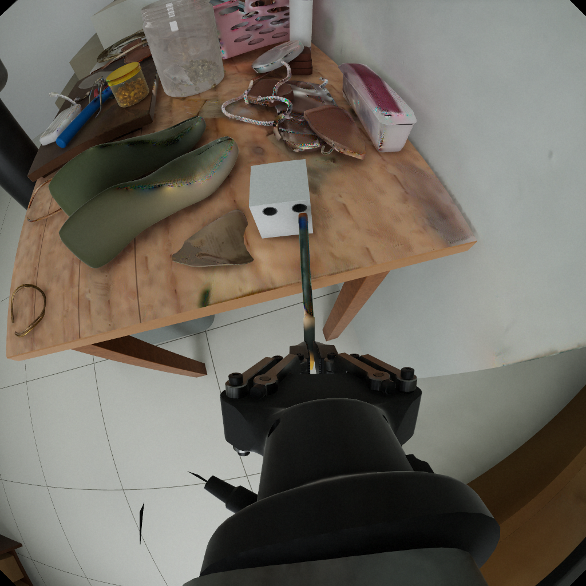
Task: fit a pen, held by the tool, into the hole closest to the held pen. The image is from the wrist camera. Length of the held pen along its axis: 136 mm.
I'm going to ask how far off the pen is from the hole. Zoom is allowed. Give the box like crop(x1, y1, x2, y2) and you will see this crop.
crop(240, 160, 340, 260)
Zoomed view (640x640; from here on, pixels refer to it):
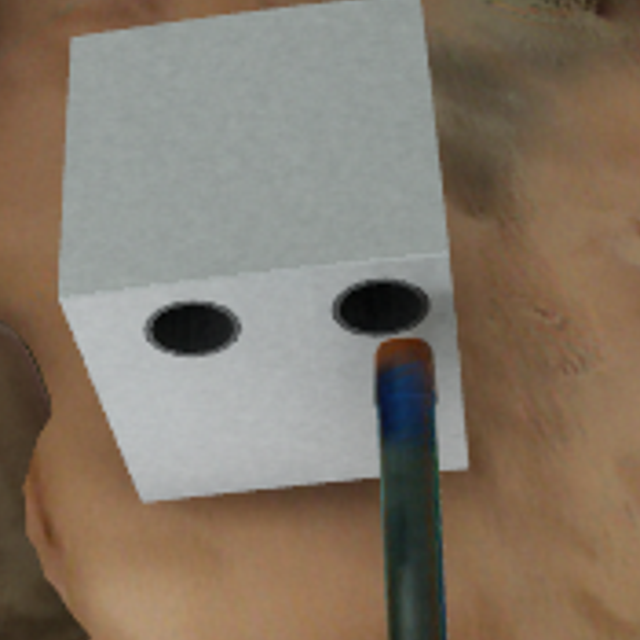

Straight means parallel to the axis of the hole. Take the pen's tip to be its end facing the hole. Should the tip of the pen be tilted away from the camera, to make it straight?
Yes

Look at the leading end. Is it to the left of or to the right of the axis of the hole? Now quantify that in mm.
right, 3 mm

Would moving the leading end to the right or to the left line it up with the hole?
left

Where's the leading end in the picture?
x=403, y=342

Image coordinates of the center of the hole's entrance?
x=380, y=308

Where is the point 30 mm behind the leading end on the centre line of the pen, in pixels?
x=414, y=550

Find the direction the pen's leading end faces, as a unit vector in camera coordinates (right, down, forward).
[-0.04, -1.00, 0.08]

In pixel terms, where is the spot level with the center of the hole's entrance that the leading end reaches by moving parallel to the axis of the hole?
x=399, y=299
